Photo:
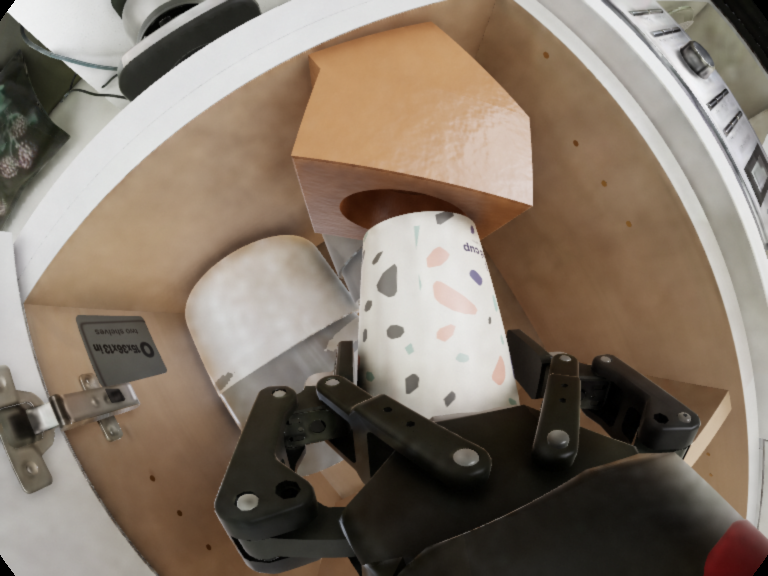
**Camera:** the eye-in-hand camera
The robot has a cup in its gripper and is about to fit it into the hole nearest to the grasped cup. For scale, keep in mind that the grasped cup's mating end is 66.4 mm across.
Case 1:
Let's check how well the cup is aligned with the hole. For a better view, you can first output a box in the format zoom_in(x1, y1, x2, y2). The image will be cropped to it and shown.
zoom_in(230, 90, 560, 420)
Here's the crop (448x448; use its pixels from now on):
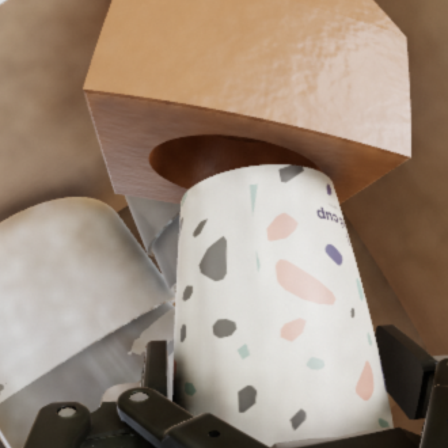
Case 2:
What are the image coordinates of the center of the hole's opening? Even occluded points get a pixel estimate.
[236, 174]
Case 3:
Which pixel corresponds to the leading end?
[257, 198]
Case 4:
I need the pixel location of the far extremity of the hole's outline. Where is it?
[234, 200]
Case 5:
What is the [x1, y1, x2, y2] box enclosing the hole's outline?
[148, 134, 324, 202]
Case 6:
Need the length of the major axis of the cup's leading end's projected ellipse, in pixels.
154
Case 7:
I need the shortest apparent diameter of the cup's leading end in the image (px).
58
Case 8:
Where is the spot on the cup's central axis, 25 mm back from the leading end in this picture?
[264, 260]
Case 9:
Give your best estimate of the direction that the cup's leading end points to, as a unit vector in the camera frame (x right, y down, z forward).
[-0.08, -0.97, 0.23]
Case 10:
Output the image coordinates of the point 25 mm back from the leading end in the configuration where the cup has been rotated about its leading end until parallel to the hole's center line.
[249, 261]
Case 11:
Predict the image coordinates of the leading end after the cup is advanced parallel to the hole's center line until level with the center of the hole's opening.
[260, 177]
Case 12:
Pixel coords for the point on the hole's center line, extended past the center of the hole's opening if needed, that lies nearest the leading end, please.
[232, 195]
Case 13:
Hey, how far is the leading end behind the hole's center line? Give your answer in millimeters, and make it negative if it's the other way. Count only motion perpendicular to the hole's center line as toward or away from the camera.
0
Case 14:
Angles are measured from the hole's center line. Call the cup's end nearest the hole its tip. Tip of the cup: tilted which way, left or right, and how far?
13.1° to the left
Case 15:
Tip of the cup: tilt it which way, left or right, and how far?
13.1° to the right
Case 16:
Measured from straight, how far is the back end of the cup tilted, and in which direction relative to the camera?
4.9°, toward the camera
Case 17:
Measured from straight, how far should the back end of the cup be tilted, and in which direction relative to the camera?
4.9°, away from the camera
